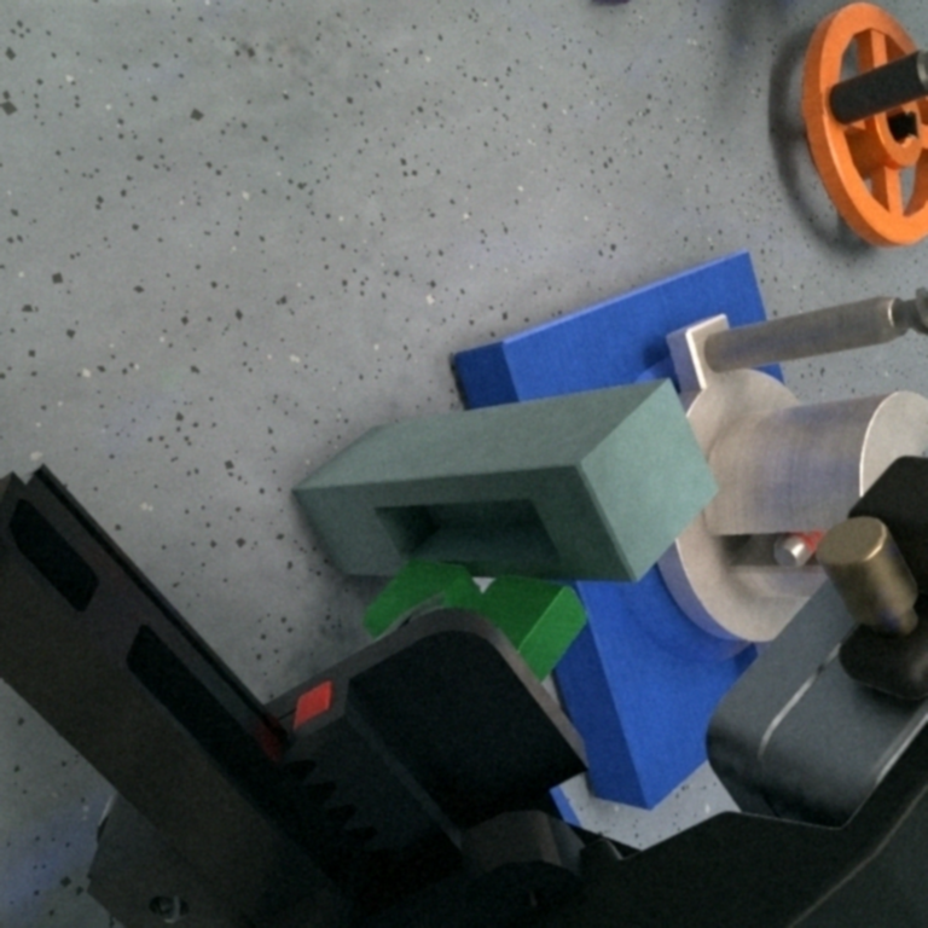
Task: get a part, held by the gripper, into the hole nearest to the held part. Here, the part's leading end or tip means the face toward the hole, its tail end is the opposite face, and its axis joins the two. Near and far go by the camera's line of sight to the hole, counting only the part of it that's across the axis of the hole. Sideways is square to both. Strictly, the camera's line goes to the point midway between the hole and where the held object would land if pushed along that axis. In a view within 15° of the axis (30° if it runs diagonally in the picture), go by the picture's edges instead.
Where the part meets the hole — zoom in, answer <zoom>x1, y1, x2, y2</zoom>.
<zoom>350, 340, 880, 870</zoom>
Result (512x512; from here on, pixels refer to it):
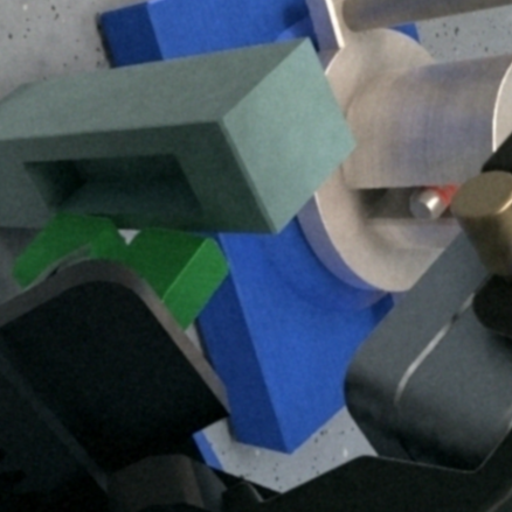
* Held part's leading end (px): (140,235)
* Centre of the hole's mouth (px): (106,186)
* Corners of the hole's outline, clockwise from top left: (21,162), (174,153), (205,214), (50,213)
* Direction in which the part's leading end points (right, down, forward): [0.59, -0.66, 0.47]
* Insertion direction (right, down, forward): [0.63, -0.53, 0.57]
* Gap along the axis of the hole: 2.4 mm
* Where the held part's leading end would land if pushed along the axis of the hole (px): (147,229)
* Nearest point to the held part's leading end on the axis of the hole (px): (99,192)

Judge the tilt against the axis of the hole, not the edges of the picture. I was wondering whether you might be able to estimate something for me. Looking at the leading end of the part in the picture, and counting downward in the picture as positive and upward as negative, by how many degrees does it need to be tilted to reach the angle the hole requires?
+6°

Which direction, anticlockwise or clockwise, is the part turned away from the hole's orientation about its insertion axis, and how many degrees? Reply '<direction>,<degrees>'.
clockwise,6

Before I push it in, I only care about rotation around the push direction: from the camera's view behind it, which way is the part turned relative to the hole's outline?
Clockwise

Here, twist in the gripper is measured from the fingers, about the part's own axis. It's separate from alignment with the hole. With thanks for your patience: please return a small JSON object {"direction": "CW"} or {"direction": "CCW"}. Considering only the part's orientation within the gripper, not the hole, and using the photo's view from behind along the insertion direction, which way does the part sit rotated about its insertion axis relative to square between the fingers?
{"direction": "CW"}

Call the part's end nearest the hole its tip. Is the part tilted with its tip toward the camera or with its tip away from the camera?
It's tilted 7° with its tip toward the camera.

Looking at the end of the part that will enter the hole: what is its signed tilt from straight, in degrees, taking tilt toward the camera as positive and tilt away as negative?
7°
